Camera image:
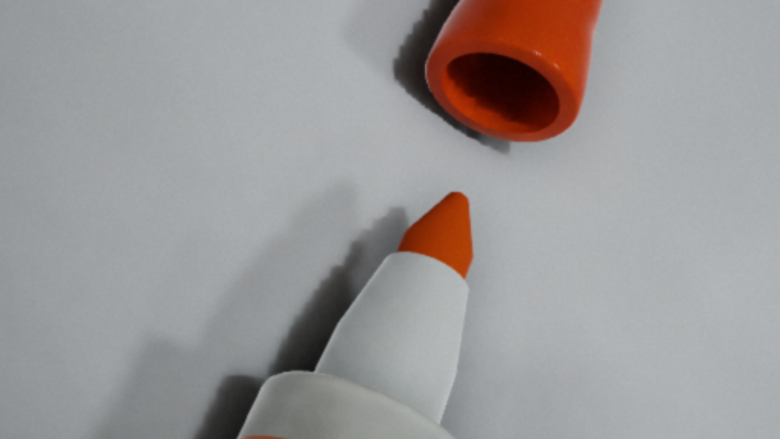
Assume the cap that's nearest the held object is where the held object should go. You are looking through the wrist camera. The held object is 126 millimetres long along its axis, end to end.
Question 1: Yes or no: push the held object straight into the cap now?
Yes. It's lined up and straight, so guide it straight in.
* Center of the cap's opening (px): [500, 94]
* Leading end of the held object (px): [461, 192]
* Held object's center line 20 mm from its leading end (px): [374, 403]
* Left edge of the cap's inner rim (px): [442, 73]
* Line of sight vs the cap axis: 54 degrees
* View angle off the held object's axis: 59 degrees
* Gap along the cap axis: 1.22 cm
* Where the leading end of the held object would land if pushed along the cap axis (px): [501, 83]
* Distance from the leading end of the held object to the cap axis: 0.17 cm
